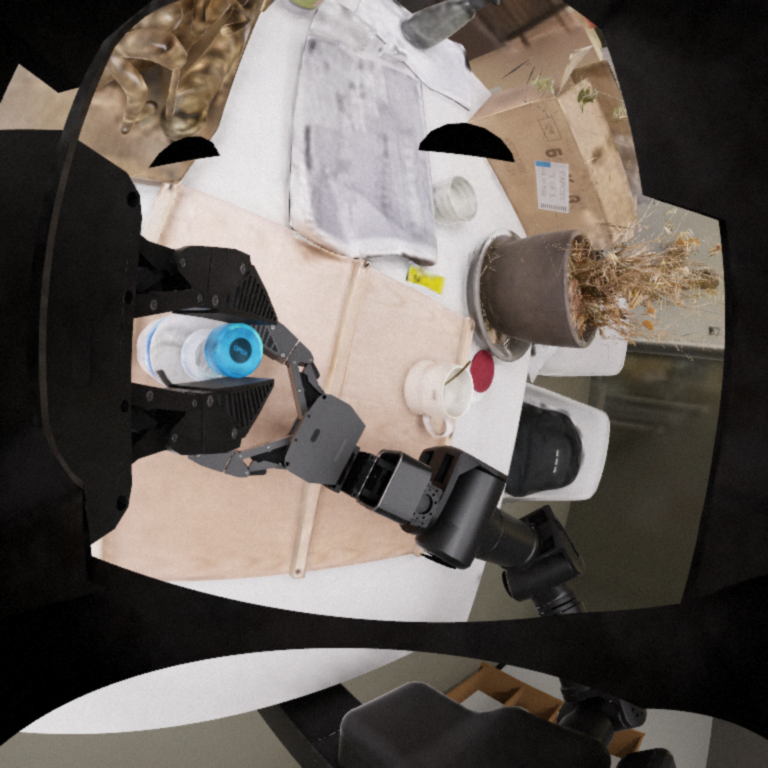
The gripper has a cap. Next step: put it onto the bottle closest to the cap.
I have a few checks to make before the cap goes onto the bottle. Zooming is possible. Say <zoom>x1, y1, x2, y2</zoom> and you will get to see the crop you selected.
<zoom>190, 290, 320, 420</zoom>
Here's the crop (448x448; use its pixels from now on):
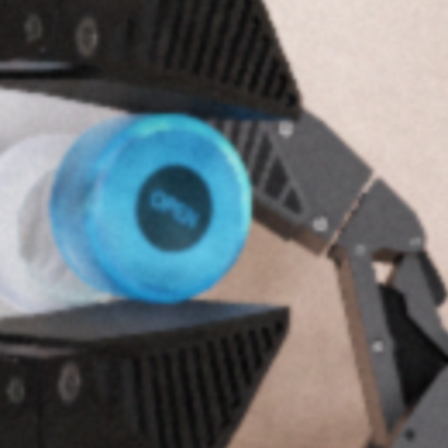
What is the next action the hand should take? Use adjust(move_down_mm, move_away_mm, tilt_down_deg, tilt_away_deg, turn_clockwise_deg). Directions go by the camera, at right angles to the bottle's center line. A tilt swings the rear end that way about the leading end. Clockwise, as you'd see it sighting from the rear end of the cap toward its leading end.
adjust(5.3, -7.4, 1, -6, 0)
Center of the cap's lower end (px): (131, 205)
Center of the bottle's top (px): (80, 230)
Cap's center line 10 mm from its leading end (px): (156, 207)
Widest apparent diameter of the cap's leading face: 182 px
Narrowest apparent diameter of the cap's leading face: 161 px
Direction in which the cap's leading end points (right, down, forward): [-0.74, -0.10, 0.66]
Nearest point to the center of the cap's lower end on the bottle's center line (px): (86, 231)
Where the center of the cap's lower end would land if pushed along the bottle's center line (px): (124, 205)
